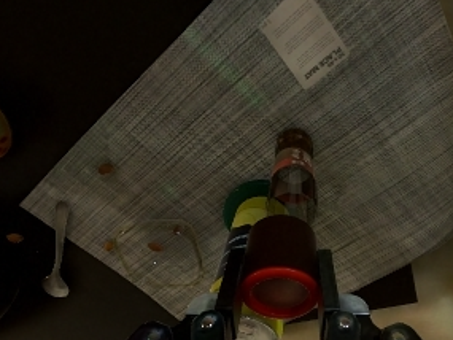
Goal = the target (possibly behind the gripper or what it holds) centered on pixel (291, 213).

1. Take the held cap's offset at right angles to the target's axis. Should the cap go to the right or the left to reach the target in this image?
The right

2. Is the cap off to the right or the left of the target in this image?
The left

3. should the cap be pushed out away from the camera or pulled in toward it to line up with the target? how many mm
pulled in toward the camera, 3.6 mm

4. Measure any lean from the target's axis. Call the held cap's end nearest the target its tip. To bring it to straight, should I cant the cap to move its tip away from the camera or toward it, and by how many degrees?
Tip away from the camera, 4.4°

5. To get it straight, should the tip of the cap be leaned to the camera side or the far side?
Lean it 4.4° to the far side.
